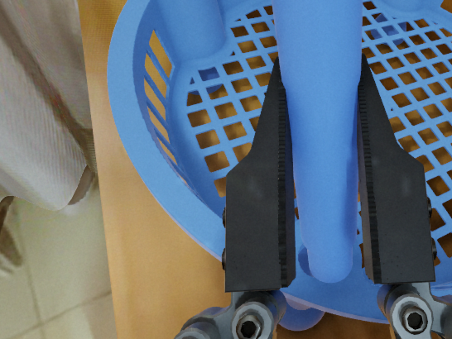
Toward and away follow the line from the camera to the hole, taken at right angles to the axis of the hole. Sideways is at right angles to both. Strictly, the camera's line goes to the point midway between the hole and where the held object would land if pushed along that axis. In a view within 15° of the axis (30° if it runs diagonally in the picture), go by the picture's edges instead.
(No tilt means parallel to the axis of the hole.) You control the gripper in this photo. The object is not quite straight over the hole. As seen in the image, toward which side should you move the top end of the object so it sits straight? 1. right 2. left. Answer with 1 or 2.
1
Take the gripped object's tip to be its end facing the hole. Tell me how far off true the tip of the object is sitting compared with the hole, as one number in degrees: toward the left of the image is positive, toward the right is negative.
-19°
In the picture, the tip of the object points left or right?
right
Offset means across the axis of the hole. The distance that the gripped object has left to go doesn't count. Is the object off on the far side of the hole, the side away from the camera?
No
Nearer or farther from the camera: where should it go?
farther
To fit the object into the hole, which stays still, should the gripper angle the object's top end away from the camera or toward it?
Angle the top end 12 degrees toward the camera.
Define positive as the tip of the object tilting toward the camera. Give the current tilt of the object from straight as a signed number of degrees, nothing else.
12
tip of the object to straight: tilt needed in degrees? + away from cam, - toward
+12°
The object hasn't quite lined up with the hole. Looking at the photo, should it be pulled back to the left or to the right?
It should be pulled back to the left.
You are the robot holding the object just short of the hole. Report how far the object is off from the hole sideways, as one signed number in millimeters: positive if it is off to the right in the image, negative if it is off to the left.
+5.9 mm
